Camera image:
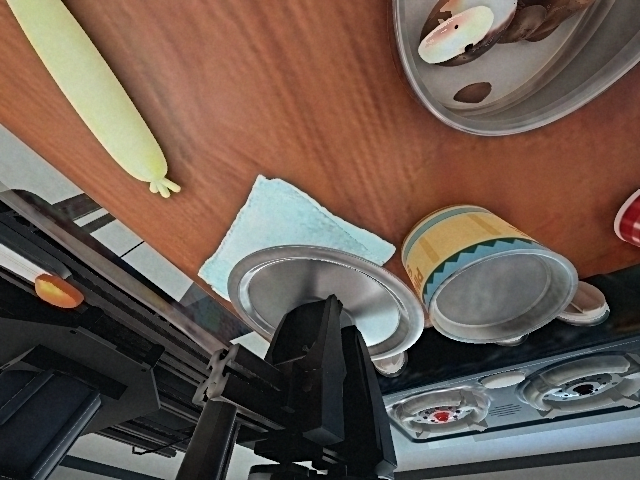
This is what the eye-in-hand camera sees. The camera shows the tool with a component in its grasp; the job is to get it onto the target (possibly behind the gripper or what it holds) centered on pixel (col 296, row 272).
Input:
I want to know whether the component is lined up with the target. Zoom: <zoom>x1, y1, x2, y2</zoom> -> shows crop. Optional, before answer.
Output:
<zoom>120, 50, 510, 440</zoom>
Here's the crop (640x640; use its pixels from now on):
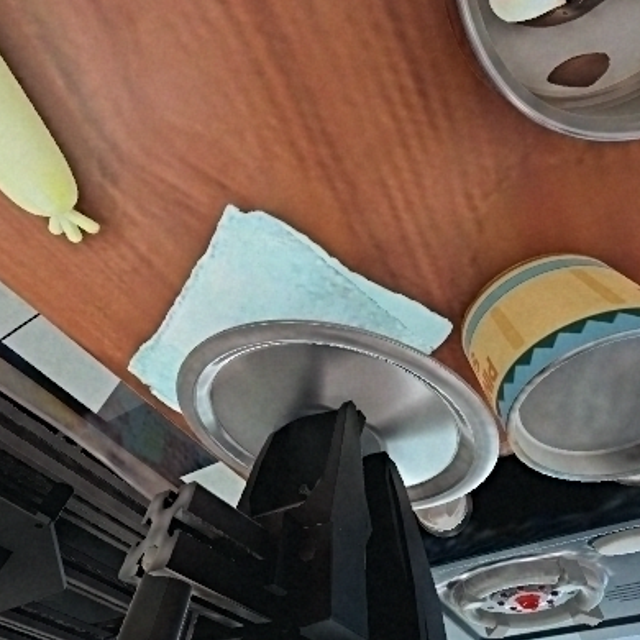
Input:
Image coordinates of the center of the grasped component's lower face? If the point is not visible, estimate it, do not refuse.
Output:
(328, 430)
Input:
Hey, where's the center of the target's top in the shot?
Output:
(289, 364)
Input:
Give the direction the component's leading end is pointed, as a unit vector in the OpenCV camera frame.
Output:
[0.20, -0.63, 0.75]
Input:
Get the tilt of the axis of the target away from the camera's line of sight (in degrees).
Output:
42 deg
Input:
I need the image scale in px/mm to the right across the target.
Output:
2.2
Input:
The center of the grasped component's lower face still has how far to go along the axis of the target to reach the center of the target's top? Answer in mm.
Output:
45 mm
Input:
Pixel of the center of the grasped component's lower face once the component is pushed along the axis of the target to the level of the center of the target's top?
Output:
(329, 345)
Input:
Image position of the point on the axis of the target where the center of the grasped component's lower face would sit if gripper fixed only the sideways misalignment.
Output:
(276, 451)
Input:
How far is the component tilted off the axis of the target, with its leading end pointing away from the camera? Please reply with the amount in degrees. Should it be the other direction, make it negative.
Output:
-9
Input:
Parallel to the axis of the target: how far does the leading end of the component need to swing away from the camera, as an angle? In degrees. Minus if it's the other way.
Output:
9
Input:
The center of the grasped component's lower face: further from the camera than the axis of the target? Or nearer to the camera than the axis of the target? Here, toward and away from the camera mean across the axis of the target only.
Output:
Nearer
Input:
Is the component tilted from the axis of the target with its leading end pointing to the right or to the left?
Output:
Right
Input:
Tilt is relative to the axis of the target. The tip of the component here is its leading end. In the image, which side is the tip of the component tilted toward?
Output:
Right
